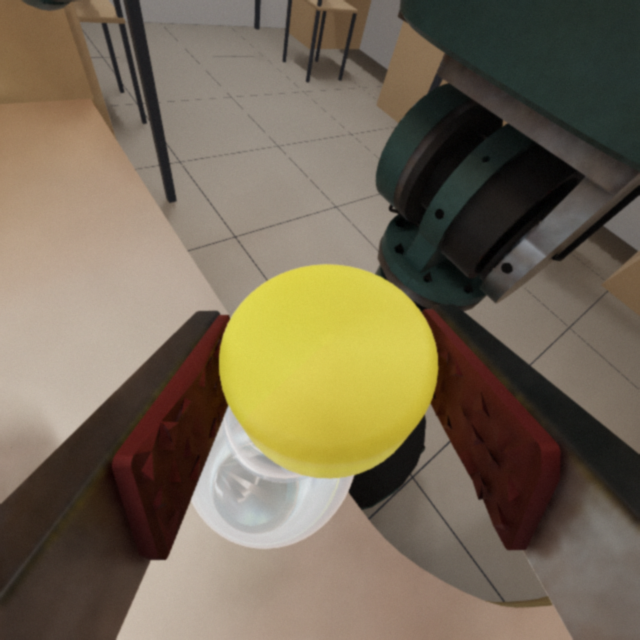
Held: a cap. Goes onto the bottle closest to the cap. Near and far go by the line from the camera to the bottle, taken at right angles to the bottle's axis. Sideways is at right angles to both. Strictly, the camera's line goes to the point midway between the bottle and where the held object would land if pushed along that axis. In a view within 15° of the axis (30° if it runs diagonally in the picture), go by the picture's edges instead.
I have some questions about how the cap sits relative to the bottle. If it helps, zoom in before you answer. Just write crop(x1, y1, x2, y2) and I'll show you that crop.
crop(180, 290, 500, 610)
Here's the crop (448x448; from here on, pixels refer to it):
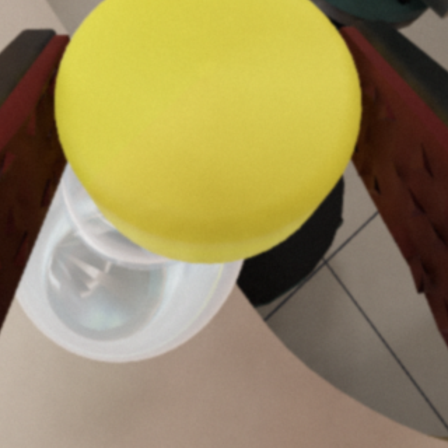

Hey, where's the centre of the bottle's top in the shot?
(160, 145)

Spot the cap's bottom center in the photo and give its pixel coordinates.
(205, 123)

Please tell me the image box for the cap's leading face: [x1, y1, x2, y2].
[78, 20, 334, 265]

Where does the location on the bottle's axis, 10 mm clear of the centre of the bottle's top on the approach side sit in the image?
(168, 125)

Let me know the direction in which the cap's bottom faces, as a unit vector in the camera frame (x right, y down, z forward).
[0.00, 0.54, 0.84]

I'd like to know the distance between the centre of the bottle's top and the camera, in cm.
8.7 cm

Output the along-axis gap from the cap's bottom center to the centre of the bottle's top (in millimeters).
17 mm

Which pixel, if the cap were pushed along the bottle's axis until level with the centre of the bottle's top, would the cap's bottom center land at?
(185, 158)

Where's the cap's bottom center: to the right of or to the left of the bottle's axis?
right

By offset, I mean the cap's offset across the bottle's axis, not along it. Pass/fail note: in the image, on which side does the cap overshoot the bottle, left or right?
Right

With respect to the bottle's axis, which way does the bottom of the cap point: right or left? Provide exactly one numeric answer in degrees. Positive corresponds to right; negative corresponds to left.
11

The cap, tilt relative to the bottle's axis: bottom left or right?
right

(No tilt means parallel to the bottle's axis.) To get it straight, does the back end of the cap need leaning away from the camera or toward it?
Away from the camera

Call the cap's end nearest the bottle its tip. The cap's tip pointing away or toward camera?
away

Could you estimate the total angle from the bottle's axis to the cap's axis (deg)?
12°
